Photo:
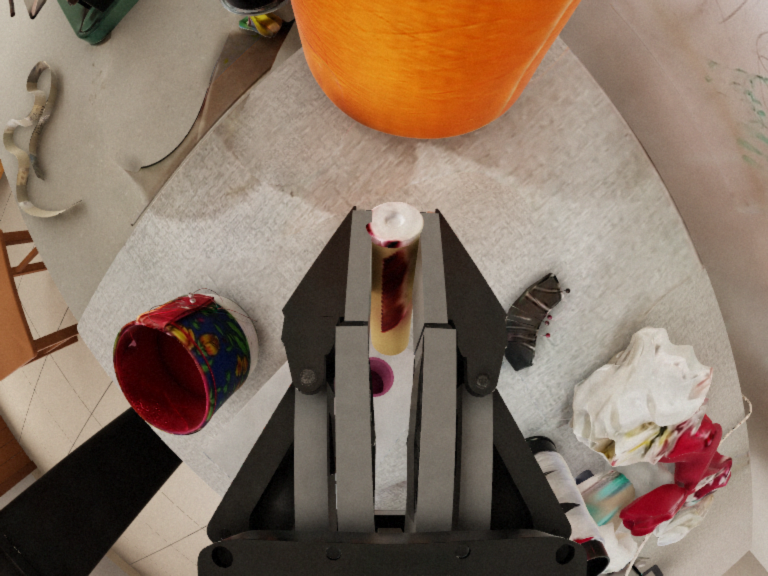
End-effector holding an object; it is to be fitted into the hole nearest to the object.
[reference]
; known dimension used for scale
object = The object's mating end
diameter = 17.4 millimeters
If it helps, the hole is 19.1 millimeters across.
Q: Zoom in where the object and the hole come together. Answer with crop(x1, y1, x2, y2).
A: crop(280, 220, 480, 420)
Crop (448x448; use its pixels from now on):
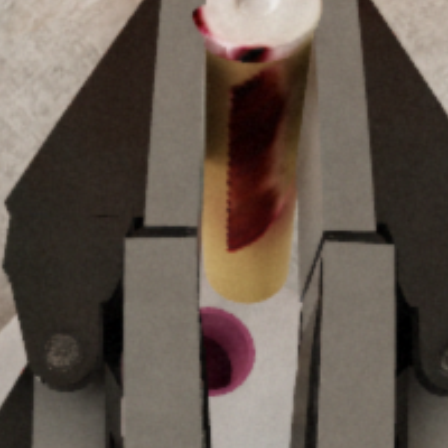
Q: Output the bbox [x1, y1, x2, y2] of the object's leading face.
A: [204, 231, 289, 304]
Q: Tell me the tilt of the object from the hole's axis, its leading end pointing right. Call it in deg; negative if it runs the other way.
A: 13
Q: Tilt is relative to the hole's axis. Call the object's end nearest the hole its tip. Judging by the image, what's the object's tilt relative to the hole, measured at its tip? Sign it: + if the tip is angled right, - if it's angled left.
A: 13°
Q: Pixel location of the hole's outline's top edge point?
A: (210, 313)
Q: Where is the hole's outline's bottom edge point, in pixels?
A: (209, 390)
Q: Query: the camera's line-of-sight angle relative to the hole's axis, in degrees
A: 19°
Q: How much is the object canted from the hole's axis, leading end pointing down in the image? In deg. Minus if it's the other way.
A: 8
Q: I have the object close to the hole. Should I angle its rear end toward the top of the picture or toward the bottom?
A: Bottom
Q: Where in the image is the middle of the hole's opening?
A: (210, 351)
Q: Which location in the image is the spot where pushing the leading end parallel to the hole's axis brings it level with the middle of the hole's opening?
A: (211, 319)
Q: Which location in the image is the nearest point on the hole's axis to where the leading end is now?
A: (245, 303)
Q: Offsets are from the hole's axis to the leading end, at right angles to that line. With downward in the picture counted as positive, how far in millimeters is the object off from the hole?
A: -8 mm
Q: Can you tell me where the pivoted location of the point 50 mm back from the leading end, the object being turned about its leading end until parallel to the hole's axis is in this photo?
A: (327, 143)
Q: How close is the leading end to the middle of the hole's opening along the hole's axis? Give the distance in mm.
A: 35 mm
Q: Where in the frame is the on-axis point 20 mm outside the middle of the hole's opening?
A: (228, 326)
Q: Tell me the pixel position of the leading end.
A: (246, 266)
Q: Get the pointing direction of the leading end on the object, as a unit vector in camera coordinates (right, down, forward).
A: [0.00, 0.61, 0.79]
